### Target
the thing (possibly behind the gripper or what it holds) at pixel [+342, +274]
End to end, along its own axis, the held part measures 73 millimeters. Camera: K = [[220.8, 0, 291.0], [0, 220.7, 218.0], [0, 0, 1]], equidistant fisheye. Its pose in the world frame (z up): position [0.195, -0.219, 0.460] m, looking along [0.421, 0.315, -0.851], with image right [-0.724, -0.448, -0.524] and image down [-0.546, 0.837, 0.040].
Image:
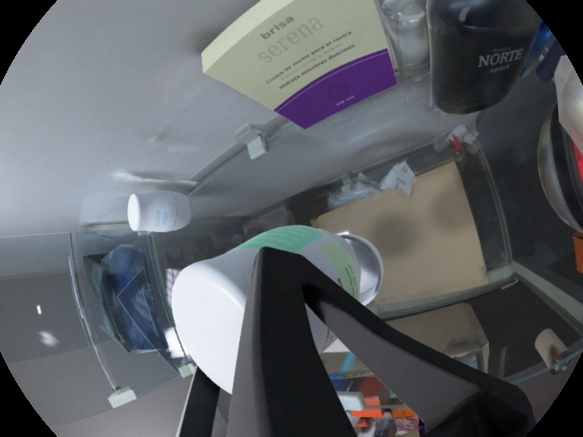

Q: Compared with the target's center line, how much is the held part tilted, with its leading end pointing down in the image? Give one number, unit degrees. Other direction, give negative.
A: -3
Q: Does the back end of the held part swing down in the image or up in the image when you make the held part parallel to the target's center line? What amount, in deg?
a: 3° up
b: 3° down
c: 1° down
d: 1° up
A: a
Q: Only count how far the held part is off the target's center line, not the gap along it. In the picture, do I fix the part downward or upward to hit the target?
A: Fix it downward in the picture.
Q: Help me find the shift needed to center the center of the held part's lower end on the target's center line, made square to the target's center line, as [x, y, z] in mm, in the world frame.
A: [-7.9, 7.6, 0.0]
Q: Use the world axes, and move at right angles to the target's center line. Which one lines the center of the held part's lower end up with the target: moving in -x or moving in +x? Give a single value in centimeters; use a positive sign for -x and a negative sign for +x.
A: 0.79
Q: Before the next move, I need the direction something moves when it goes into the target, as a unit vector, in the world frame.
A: [0.00, 0.00, -1.00]
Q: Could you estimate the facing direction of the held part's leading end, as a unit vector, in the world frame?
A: [0.06, -0.02, -1.00]
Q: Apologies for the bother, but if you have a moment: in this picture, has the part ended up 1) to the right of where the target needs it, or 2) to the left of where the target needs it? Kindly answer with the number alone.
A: 2
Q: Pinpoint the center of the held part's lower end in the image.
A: (318, 271)
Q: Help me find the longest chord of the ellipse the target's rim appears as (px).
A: 70 px
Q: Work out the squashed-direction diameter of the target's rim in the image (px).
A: 64 px
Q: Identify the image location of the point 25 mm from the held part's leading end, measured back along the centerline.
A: (296, 287)
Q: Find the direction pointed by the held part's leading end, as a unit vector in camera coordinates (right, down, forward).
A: [0.49, -0.09, 0.86]
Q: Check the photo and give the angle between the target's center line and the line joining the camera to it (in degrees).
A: 24°
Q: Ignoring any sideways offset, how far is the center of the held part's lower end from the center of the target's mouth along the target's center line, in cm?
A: 3.35 cm
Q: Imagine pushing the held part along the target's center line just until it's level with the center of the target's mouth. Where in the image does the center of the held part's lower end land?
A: (339, 258)
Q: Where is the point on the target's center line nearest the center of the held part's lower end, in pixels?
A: (322, 290)
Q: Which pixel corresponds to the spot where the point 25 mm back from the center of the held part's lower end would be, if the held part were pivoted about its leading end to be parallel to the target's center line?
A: (294, 284)
